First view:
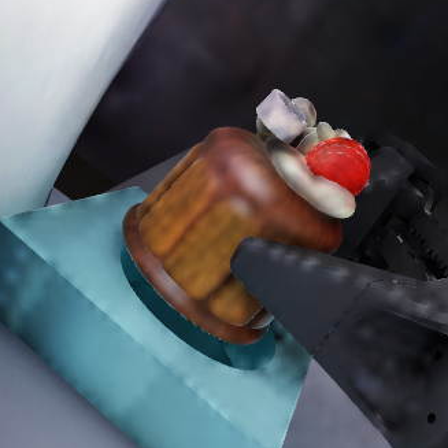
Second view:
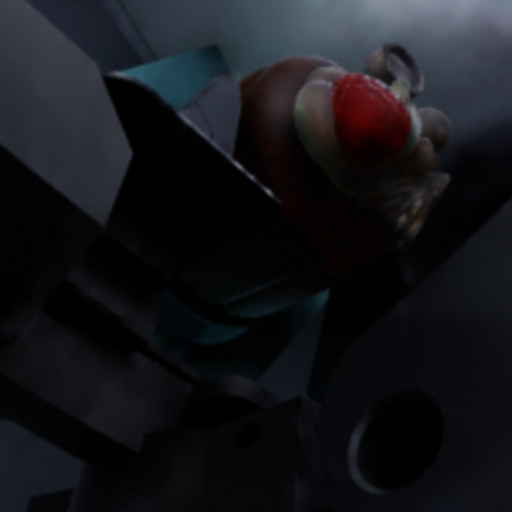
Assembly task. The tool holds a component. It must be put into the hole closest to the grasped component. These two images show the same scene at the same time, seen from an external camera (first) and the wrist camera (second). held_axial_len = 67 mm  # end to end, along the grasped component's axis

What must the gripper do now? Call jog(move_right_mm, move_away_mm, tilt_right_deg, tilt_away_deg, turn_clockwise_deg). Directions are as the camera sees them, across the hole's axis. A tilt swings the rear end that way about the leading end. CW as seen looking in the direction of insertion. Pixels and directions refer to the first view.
jog(6.7, -2.1, -4, 1, 0)
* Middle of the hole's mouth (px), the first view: [201, 296]
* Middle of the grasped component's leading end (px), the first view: [194, 273]
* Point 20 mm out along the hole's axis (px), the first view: [235, 254]
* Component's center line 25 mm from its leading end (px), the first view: [241, 222]
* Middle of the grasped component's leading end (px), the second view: [221, 215]
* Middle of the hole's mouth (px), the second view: [194, 225]
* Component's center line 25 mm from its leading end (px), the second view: [288, 184]
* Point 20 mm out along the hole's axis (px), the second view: [248, 199]
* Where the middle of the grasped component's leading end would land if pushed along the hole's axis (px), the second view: [211, 220]
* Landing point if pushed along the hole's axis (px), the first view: [187, 282]

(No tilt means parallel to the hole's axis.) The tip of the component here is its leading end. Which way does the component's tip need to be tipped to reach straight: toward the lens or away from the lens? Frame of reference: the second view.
Toward the lens, by 5°.
